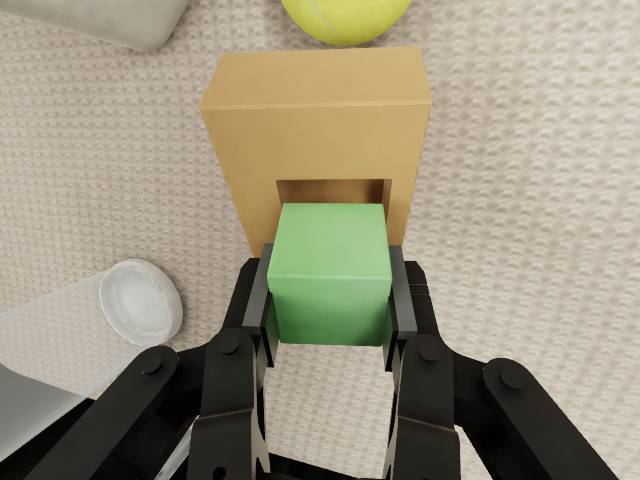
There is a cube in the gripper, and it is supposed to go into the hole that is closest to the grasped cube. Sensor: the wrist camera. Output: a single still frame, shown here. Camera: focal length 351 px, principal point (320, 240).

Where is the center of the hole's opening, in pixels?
(334, 218)
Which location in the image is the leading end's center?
(333, 239)
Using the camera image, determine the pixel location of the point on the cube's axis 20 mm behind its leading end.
(331, 277)
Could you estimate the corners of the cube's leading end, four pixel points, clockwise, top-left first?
(283, 201), (383, 202), (375, 271), (291, 269)
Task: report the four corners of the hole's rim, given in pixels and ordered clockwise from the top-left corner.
(275, 179), (392, 178), (383, 249), (290, 248)
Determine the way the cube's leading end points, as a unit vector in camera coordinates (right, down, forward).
[0.06, -0.67, 0.74]
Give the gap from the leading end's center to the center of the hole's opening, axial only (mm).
7.6
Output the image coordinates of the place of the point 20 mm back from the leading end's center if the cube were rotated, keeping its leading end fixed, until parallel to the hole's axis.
(331, 283)
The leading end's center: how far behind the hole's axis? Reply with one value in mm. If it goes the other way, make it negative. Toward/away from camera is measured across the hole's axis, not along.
+4.1
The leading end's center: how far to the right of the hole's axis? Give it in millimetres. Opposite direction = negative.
-0.3
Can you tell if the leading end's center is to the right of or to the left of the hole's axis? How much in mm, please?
0.3 mm left
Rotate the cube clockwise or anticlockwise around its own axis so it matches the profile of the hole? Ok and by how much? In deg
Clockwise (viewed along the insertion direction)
1° anticlockwise
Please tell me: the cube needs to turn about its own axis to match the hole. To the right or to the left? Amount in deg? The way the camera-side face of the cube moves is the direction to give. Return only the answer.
1° left
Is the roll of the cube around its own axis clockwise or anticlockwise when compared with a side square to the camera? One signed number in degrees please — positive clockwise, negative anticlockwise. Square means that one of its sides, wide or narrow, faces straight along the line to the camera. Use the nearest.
-2
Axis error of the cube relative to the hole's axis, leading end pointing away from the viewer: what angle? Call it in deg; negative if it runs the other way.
+10
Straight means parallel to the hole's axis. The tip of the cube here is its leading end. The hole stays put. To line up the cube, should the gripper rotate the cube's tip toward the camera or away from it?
Rotate the tip 10° toward the camera.
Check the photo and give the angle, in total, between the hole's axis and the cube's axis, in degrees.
10
